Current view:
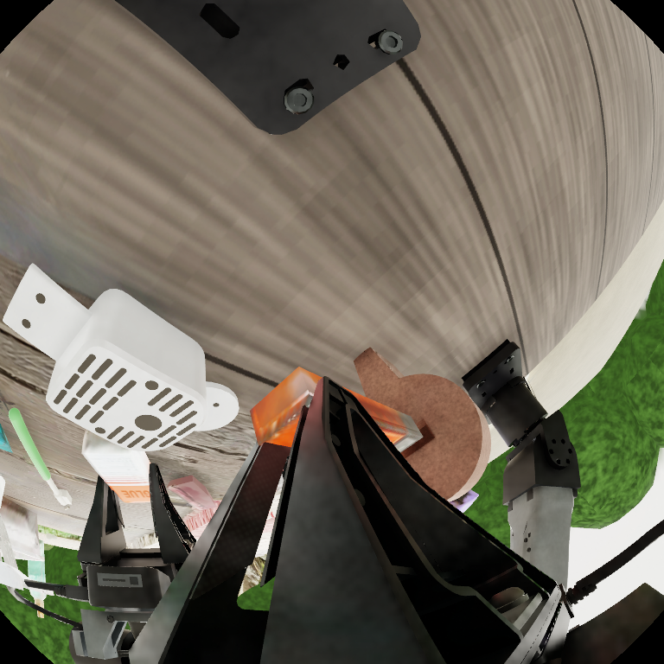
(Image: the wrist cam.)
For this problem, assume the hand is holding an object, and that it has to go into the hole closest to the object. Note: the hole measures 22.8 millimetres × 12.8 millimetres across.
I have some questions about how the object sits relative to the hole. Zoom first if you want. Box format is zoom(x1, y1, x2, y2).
zoom(360, 400, 460, 500)
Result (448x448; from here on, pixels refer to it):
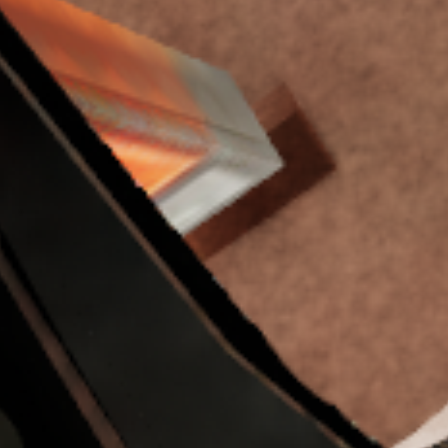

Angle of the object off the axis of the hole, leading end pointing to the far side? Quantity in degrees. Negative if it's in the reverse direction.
0.2

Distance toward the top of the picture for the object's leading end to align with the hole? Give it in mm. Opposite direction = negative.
2

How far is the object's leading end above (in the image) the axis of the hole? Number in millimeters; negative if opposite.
-2

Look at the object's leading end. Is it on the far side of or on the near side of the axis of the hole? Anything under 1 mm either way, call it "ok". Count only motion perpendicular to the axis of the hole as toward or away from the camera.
Near side

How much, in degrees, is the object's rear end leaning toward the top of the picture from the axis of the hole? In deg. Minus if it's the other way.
-1.4
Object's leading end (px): (173, 177)
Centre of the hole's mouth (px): (234, 180)
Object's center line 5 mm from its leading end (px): (153, 173)
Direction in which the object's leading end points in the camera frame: [0.60, 0.40, 0.70]
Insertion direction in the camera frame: [0.59, 0.42, 0.69]
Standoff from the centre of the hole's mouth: 20 mm
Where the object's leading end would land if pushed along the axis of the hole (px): (241, 197)
